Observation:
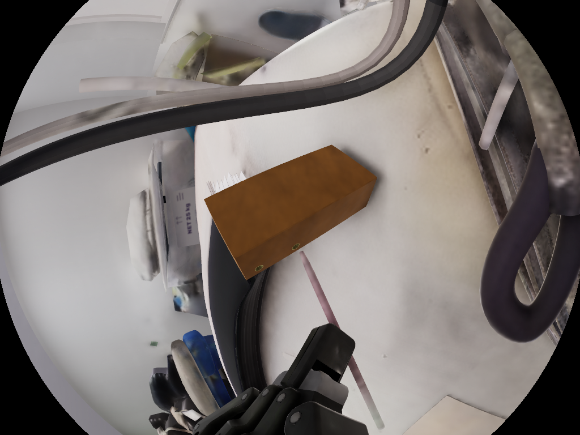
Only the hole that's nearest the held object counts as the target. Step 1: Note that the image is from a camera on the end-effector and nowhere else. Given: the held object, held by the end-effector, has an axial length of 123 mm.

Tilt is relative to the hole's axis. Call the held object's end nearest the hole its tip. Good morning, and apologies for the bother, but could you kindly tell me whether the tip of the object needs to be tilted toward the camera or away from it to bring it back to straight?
Away
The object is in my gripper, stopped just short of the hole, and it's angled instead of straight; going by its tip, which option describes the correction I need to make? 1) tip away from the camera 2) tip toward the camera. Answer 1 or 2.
1
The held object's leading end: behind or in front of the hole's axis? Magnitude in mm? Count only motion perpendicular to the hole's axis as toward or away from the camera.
0 mm
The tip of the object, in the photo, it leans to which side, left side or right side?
right
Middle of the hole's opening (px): [295, 246]
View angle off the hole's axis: 66.5°
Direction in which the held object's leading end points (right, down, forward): [-0.37, -0.81, 0.46]
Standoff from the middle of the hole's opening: 5 mm
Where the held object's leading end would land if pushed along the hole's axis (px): [296, 245]
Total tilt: 14.6°
